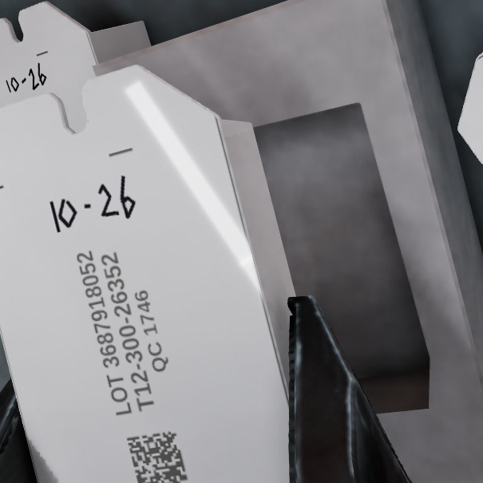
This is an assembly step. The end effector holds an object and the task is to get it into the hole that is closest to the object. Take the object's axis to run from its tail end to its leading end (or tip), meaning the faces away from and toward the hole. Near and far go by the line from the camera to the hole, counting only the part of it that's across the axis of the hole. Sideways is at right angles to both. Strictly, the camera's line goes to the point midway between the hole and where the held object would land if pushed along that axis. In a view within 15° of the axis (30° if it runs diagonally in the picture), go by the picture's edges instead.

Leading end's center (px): [188, 324]
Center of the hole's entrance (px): [300, 279]
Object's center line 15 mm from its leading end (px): [162, 350]
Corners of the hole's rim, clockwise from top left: [163, 148], [360, 101], [446, 420], [253, 419]
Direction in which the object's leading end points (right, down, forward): [0.27, -0.05, 0.96]
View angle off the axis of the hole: 32 degrees
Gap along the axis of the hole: 0.0318 m
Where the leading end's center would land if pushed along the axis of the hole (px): [254, 252]
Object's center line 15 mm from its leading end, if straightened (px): [145, 371]
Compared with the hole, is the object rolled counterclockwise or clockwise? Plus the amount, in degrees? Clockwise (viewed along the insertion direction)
1 degree counterclockwise
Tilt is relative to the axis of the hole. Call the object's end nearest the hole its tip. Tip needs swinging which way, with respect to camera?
Toward the camera.
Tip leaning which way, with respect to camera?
Away from the camera.
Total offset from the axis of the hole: 0.0111 m
